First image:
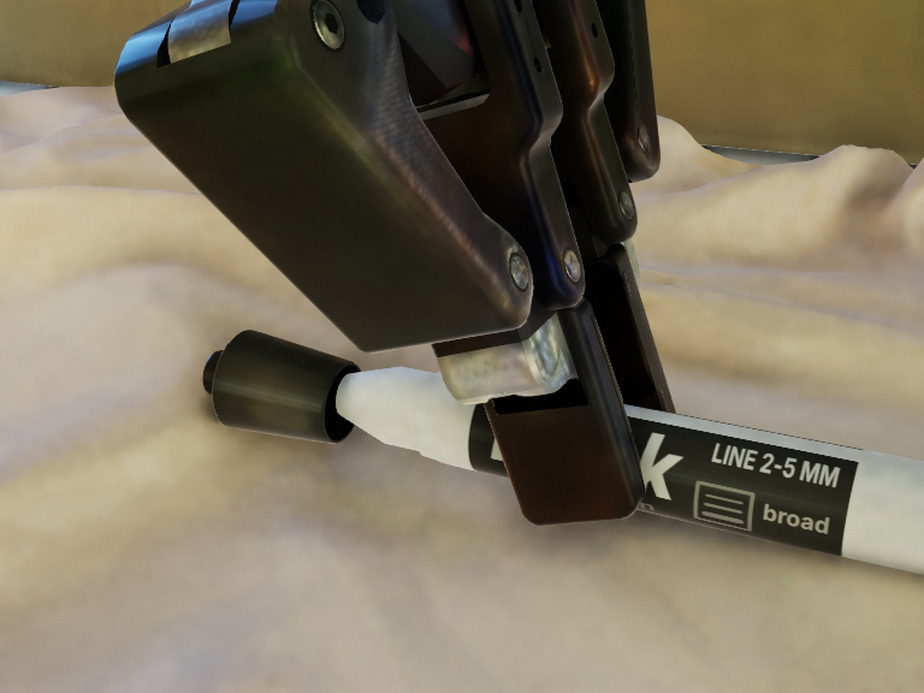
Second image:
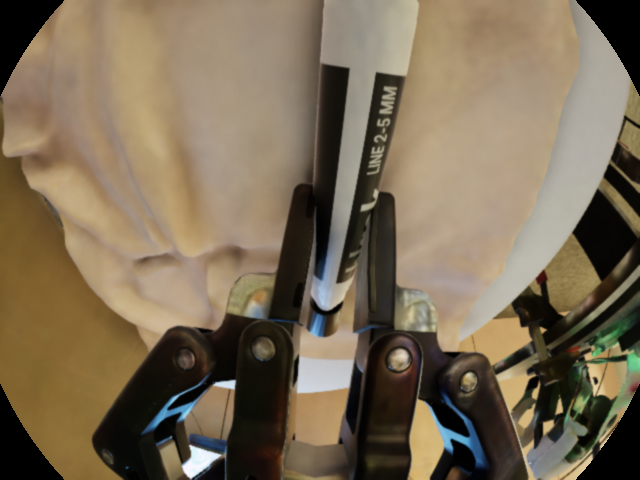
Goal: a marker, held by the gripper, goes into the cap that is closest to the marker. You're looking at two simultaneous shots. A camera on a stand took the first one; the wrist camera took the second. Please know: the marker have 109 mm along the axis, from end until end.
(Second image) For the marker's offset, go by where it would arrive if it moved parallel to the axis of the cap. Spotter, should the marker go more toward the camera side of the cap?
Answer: No
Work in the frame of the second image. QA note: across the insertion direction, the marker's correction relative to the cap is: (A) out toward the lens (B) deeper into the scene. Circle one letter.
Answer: B
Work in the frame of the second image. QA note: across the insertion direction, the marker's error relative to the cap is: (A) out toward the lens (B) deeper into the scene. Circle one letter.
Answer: A
